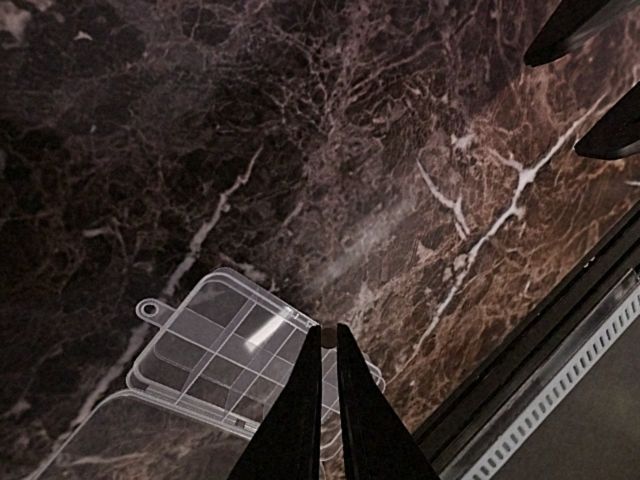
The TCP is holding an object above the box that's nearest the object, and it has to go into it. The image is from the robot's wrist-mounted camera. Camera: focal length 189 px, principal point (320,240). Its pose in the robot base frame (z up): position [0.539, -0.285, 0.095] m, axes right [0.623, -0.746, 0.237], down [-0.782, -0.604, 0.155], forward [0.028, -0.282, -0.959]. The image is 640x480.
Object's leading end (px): (328,333)
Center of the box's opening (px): (297,360)
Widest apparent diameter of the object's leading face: 23 px
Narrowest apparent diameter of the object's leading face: 21 px
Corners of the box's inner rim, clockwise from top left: (296,327), (330,348), (297,391), (260,374)
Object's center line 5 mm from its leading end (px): (328,339)
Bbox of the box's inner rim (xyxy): [260, 327, 330, 391]
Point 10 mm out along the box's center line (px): (299,376)
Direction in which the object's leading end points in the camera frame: [0.03, -0.14, 0.99]
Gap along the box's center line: 3.3 mm
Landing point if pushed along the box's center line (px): (326,329)
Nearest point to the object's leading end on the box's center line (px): (297,365)
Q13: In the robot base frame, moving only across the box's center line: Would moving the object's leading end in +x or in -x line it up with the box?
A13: -x
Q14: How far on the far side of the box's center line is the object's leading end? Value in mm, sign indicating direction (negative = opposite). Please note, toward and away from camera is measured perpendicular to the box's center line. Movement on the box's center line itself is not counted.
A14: -11.4
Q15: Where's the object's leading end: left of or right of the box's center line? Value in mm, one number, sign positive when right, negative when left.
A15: 19.8
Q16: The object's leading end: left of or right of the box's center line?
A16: Right
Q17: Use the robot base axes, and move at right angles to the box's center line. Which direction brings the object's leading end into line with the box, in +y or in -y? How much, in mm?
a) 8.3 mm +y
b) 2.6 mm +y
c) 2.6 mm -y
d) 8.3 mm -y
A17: b
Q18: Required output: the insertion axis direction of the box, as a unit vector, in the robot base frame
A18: [0.00, 0.00, -1.00]
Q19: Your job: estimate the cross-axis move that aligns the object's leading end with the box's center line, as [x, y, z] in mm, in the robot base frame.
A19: [-22.7, 2.6, 0.0]
